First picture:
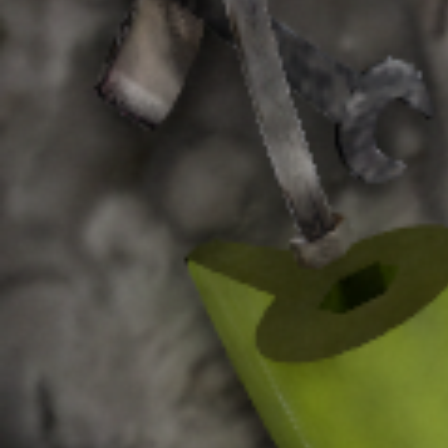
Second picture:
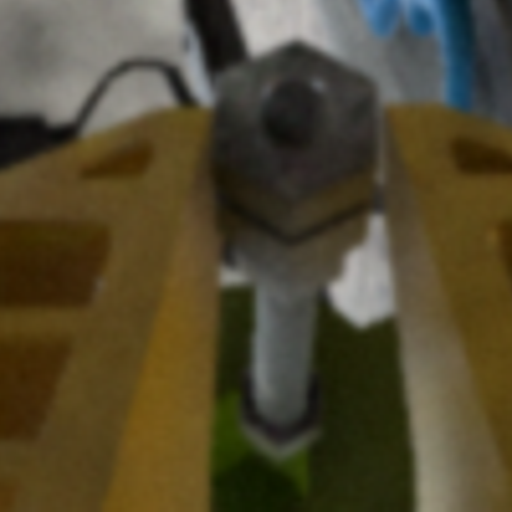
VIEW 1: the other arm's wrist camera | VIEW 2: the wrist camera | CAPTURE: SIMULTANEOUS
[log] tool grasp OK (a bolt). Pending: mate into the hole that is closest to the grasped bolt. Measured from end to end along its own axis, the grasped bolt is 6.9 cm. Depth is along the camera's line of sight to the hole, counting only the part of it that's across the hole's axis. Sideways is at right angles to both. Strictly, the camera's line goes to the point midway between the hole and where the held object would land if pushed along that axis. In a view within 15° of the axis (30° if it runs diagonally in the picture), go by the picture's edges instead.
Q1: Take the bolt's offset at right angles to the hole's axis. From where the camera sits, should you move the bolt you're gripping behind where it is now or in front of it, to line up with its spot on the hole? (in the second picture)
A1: In front
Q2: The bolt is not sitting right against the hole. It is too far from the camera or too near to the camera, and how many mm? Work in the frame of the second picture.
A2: Too far from the camera, by 3.0 mm.
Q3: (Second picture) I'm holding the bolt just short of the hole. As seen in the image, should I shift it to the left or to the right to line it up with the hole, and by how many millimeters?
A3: To the left, 3.3 mm
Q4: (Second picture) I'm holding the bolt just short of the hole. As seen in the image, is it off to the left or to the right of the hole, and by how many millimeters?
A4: To the right, 3.3 mm
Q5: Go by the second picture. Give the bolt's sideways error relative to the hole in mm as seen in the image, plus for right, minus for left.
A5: +3.3 mm
